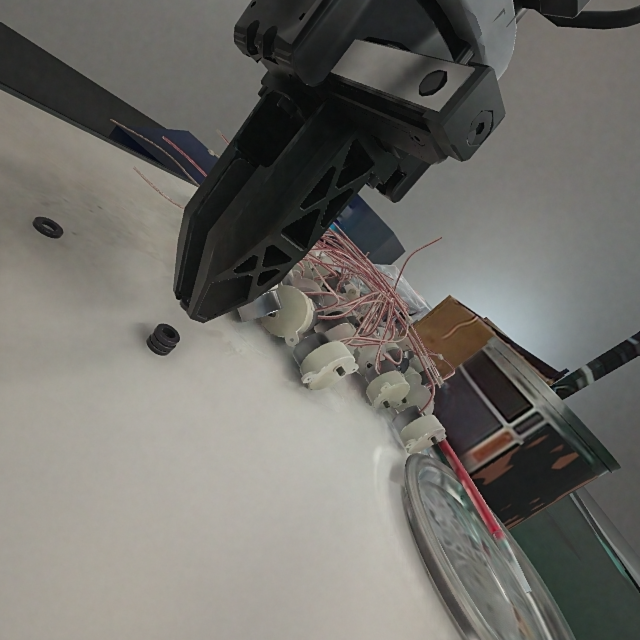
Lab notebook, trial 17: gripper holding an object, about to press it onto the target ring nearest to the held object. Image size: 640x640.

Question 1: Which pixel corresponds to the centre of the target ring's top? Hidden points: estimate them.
(169, 332)
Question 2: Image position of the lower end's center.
(192, 307)
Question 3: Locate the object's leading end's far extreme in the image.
(196, 302)
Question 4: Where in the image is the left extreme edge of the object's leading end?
(180, 301)
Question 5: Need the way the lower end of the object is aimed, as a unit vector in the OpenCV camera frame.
[-0.53, 0.77, 0.35]
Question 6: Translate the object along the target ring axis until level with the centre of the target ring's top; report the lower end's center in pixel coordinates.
(168, 333)
